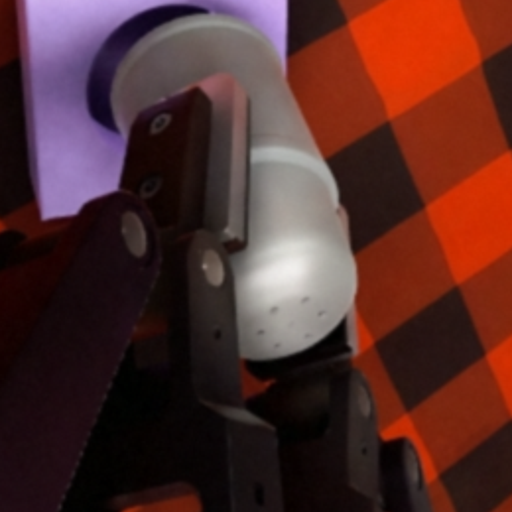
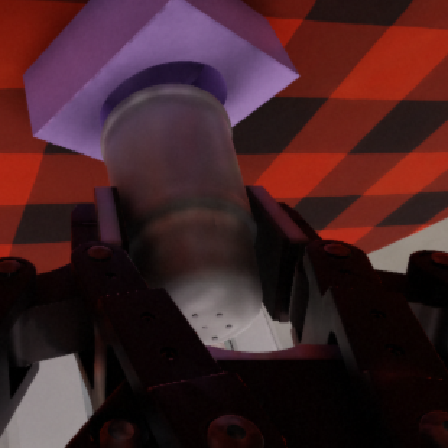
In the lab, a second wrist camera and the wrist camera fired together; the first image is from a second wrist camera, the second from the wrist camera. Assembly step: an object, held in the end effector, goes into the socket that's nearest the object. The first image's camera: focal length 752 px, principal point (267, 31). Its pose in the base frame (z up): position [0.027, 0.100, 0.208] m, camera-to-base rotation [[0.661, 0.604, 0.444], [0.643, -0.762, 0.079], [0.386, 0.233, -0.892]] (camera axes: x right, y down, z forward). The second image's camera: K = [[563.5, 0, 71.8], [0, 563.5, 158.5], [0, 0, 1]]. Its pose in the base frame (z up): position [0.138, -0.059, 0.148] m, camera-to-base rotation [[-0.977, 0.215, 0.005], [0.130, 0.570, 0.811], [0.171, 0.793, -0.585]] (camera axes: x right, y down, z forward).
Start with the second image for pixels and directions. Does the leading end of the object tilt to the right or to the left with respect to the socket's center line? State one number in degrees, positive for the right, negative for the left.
4

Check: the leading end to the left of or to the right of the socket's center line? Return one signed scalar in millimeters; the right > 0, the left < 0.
-2.6

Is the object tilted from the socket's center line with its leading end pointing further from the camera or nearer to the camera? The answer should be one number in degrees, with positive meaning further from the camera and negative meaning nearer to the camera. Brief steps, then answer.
If it were straight, the object would be seen about 55° from end-on
It's seen about 39° from end-on
Its tail end leans 55 - 39 = 16° nearer to the camera, so its leading end points further from the camera
So: 16

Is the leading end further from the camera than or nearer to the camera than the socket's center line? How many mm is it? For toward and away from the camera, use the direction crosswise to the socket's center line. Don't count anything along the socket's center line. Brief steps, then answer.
The second image: leading end at (164, 136), socket at (163, 109)
The first image: leading end at (198, 87), socket at (173, 87)
Let g be the gap along the axis, d the offset away from the second image's camera, and s the offset to the right in the second image
s ≈ -2.6 mm
In the second image it looks 8.7 mm out along the axis: 0.79 g + 0.62 d + 0.01 s = 8.7
In the first image it looks 4.5 mm across the axis (right is positive): 0.94 d - 0.34 s = 4.5
Solving: g = 8.0 mm, d = 3.8 mm
So: further, 3.8 mm
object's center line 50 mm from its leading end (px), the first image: (253, 229)
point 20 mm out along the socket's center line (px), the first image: (196, 112)
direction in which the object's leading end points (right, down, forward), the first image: [-0.29, -0.49, 0.82]
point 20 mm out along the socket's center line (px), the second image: (180, 156)
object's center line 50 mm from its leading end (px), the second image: (189, 252)
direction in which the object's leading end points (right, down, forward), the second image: [-0.01, -0.64, 0.76]
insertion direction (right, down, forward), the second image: [-0.17, -0.79, 0.58]
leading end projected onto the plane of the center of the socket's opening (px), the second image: (158, 118)
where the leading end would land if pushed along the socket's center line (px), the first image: (188, 78)

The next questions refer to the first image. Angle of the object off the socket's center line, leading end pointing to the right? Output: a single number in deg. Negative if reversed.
5

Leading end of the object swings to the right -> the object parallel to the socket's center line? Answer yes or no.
no
